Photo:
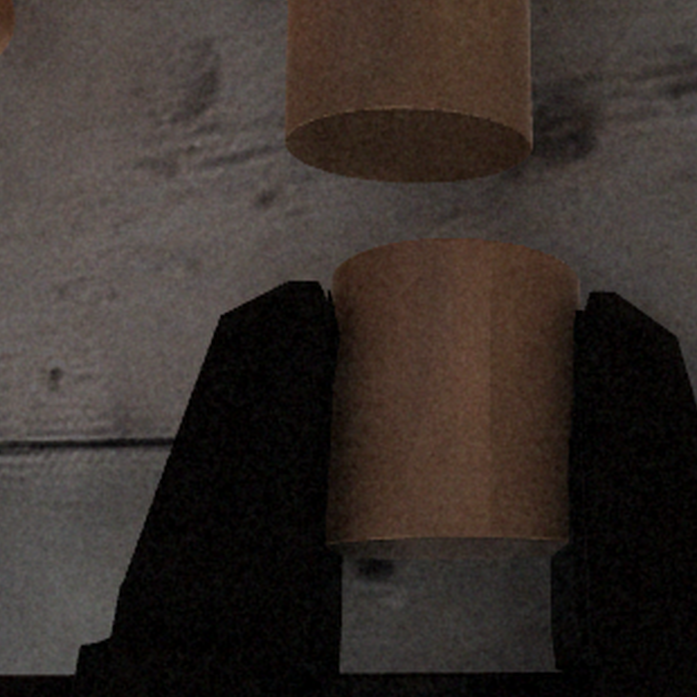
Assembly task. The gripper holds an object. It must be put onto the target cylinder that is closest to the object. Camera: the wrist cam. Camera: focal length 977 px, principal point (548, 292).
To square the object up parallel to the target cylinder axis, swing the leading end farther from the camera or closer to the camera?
Closer
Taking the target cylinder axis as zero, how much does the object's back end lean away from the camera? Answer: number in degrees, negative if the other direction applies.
-10
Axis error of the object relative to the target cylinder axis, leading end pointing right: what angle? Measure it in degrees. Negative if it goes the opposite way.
1
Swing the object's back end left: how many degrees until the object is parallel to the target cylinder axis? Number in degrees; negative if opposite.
-1
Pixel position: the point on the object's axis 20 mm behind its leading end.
(454, 454)
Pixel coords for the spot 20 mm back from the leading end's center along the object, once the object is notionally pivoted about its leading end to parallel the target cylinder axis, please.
(456, 456)
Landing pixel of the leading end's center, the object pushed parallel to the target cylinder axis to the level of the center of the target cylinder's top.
(457, 158)
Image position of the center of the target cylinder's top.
(410, 151)
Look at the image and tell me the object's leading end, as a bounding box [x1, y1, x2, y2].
[331, 236, 579, 321]
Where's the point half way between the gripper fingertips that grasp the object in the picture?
(457, 328)
